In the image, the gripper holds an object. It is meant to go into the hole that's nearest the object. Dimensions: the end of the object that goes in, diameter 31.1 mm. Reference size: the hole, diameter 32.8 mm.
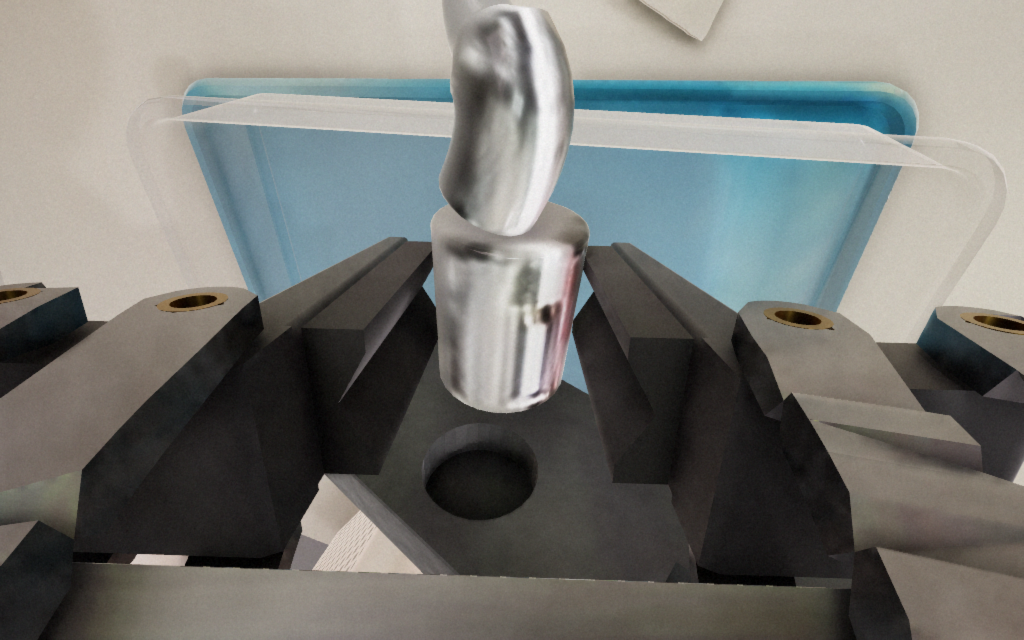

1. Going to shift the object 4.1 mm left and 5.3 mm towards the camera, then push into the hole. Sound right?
Yes. It's already straight, so go ahead.
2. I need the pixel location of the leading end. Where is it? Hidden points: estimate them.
(501, 369)
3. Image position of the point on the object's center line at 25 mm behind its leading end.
(506, 284)
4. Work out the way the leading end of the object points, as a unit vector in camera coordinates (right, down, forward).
[-0.06, 0.82, 0.57]
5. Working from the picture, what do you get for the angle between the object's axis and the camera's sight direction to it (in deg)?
49°
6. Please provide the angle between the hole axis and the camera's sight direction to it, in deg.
37°
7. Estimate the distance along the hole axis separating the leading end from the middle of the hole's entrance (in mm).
32.3 mm
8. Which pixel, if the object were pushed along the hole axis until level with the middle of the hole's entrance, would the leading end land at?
(495, 452)
